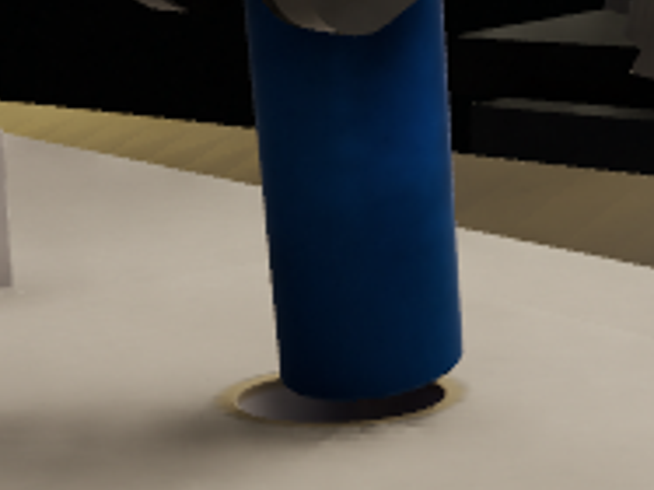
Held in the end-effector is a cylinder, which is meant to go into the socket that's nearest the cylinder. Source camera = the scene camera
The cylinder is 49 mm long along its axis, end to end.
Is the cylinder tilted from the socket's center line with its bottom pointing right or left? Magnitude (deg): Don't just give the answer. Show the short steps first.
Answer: Bottom at (372, 371)
20 mm back along its center line: (352, 137)
If it were straight, that would be at (370, 131)
The difference has a component of 17.5 px left
At about 12.46 px/mm, that's 17.5 / 12.46 = 1.4 mm
Its top leans asin(1.4 / 20) = 4° that way, so its bottom points right
Answer: right, 4°

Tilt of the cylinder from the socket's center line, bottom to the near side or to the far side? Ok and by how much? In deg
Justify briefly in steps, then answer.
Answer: If it were straight, the cylinder would be seen about 76° from end-on
It's seen about 71° from end-on
Its top leans 76 - 71 = 5° to the near side, so its bottom points to the far side
Answer: far side, 5°

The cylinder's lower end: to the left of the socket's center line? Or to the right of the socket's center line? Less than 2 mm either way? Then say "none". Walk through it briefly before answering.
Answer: Bottom at (372, 371), socket at (339, 394)
Gap along the axis ≈ 2.8 mm
Pushed straight in, it lands at (372, 403)
Its miss has a component of 32.5 px right
Scale that way ≈ 11.77 px/mm
Offset = 32.5 / 11.77 = 2.8 mm
Answer: right

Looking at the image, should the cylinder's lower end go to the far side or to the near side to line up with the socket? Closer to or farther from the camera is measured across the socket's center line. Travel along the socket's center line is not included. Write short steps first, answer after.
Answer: Bottom at (372, 371), socket at (339, 394)
Gap along the axis ≈ 2.8 mm
Pushed straight in, it lands at (372, 403)
Its miss has a component of 10.0 px to the near side
Scale that way ≈ 2.92 px/mm
Offset = 10.0 / 2.92 = 3.4 mm
Answer: far side
